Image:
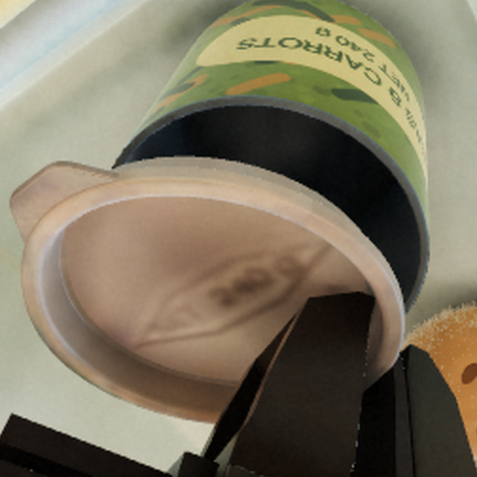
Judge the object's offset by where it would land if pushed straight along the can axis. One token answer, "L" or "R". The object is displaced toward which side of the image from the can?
L
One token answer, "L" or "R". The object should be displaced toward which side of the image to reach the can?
R
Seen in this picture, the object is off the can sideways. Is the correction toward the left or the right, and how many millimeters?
Toward the right, 5.4 mm
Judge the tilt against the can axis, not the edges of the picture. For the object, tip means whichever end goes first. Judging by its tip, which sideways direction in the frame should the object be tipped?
Right
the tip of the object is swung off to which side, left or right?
left
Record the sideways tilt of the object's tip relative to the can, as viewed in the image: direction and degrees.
Left, 6°
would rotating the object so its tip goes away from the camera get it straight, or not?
yes
